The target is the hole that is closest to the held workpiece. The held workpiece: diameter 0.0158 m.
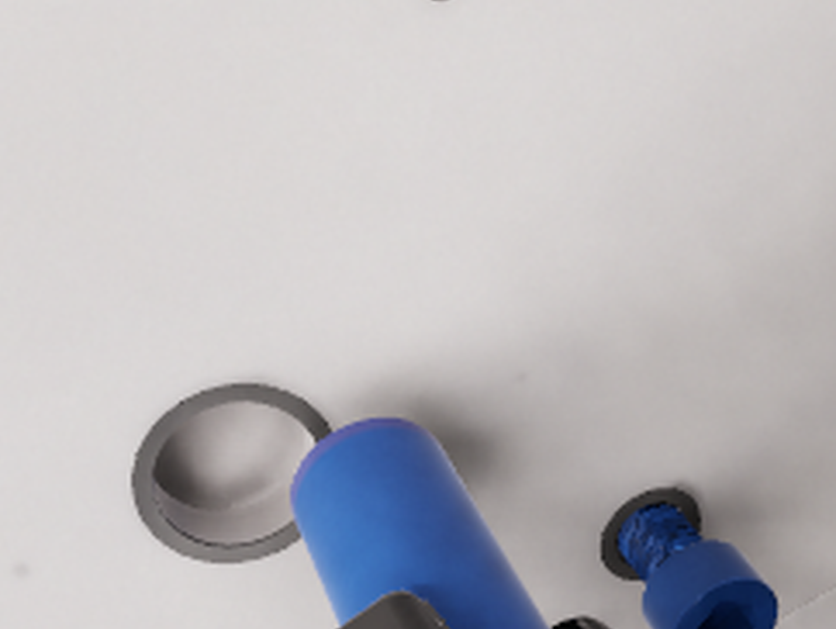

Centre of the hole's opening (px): (236, 477)
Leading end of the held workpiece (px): (368, 483)
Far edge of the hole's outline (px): (264, 541)
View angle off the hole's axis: 32 degrees
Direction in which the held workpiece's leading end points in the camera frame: [-0.25, -0.39, 0.88]
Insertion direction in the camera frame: [-0.21, -0.32, 0.92]
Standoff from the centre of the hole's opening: 7.1 mm
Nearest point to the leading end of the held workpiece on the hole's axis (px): (249, 514)
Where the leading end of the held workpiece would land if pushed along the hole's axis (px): (350, 447)
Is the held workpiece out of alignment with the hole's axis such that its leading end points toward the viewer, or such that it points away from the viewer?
Toward
